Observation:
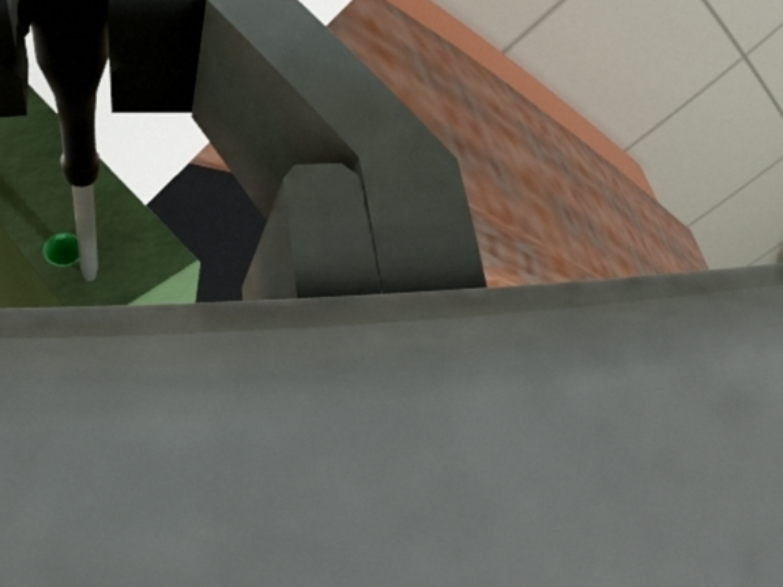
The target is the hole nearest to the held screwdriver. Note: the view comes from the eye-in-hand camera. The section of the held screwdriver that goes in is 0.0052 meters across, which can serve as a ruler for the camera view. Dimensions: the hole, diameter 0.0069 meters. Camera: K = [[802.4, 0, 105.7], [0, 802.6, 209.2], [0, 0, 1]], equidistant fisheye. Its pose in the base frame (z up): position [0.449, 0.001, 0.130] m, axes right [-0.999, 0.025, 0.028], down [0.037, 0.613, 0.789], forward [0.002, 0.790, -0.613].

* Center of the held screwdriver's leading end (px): (90, 279)
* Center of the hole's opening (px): (63, 249)
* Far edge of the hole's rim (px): (62, 234)
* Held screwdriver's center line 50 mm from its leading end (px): (76, 112)
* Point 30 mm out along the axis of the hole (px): (50, 140)
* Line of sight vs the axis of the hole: 35°
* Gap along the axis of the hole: 0.1 mm
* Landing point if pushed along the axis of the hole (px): (90, 279)
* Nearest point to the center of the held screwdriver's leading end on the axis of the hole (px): (63, 249)
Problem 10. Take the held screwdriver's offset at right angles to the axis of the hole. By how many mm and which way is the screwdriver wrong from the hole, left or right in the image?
4.4 mm right
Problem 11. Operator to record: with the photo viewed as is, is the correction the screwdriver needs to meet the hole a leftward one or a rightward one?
Leftward
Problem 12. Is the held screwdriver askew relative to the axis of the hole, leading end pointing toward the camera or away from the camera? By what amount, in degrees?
Away, 8°
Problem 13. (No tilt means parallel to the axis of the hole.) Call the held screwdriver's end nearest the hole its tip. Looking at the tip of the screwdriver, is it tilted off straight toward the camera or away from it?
Away
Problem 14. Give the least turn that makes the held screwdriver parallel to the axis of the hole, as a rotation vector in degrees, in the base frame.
[8, 0, 0]
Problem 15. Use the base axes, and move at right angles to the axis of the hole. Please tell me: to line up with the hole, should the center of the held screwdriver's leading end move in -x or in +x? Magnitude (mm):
+x, 4.9 mm
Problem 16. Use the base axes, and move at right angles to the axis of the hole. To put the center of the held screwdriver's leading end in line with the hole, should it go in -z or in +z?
-z
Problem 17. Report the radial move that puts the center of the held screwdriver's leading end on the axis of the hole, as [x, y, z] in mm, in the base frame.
[4.9, 0.0, -6.8]
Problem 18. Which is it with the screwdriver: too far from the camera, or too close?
Too close to the camera, 7.2 mm.
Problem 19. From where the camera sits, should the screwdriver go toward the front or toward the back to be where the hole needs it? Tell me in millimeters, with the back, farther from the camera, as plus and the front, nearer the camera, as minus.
+7.2 mm
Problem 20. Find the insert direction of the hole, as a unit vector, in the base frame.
[0.00, 1.00, 0.00]
